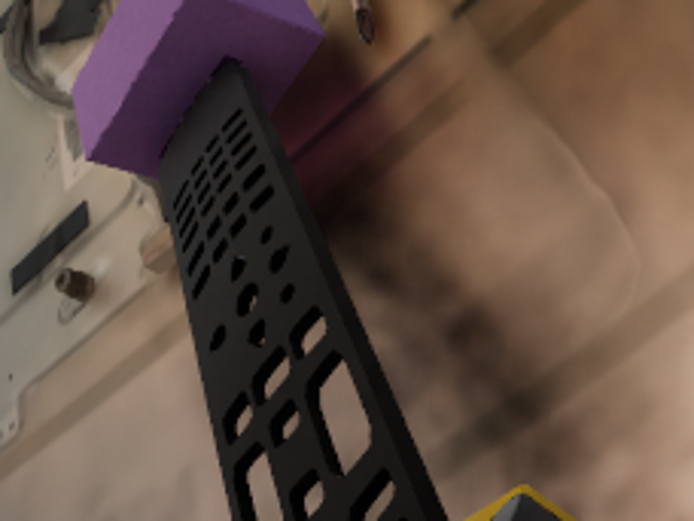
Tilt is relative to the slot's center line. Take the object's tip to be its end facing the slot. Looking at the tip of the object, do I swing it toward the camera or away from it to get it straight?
Toward
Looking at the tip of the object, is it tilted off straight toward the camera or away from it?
Away
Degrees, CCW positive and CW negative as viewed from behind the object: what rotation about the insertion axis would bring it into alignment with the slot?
5°
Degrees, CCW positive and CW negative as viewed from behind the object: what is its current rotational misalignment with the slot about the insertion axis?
-5°
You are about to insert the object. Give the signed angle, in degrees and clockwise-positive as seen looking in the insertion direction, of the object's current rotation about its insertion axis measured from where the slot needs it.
+5°
